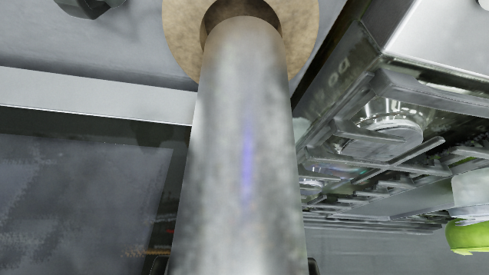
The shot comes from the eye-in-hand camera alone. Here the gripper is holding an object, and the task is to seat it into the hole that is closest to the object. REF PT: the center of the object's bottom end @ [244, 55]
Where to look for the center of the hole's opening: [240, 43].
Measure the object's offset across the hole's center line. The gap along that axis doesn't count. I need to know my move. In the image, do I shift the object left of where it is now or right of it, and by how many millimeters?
Left of it, 4 mm
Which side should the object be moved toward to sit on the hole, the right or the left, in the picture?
left
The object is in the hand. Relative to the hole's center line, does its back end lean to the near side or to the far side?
Far side
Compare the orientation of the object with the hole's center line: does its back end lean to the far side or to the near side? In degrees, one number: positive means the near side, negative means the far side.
-8.8
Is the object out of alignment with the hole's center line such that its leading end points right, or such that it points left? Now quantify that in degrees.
Right, 0.9 deg
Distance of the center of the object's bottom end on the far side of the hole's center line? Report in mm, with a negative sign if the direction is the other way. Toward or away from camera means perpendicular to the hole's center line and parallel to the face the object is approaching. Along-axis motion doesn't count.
+8
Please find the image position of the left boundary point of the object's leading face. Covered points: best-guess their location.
[205, 54]
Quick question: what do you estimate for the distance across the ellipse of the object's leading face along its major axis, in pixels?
79 px
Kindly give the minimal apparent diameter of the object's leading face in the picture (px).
68 px
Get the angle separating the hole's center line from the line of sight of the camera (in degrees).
28.3 deg
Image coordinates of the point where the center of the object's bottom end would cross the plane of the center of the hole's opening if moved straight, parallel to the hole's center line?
[244, 51]
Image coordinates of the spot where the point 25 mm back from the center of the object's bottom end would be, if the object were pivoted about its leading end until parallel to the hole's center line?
[244, 71]
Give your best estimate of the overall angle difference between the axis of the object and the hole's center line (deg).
8.8 deg
